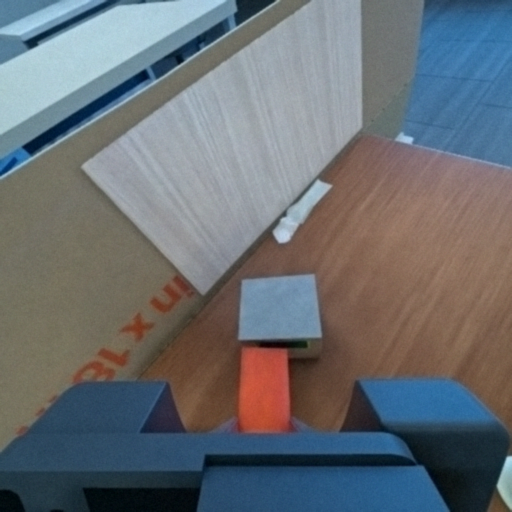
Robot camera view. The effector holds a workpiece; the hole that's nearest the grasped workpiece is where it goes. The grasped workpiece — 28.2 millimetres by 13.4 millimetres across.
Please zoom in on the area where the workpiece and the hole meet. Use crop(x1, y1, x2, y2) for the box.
crop(160, 310, 330, 480)
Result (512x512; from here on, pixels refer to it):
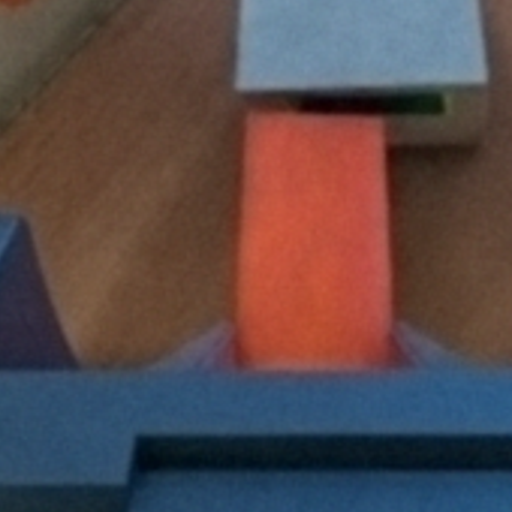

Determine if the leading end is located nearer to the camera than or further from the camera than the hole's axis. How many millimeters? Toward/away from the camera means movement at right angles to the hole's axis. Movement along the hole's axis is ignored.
Can't tell exactly from this view: probably between 8.0 mm nearer and 3.0 mm further. A closer look or another angle would help.

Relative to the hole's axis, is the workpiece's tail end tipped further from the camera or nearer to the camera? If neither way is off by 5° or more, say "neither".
neither

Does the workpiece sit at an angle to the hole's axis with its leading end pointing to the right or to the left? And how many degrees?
0°

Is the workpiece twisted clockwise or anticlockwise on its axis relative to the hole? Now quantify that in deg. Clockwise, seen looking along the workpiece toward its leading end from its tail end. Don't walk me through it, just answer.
13° clockwise

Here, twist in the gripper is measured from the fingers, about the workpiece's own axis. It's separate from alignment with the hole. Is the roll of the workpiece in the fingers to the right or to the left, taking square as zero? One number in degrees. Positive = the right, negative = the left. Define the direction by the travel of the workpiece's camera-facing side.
+2

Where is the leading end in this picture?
(314, 121)

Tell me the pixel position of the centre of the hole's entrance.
(367, 106)

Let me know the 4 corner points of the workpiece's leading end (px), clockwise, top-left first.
(246, 111), (383, 115), (376, 130), (249, 126)

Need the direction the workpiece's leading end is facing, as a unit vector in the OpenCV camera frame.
[0.02, -0.83, 0.55]

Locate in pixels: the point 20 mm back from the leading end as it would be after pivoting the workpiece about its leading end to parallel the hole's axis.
(313, 226)

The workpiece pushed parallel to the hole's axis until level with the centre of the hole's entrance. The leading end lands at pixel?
(314, 102)
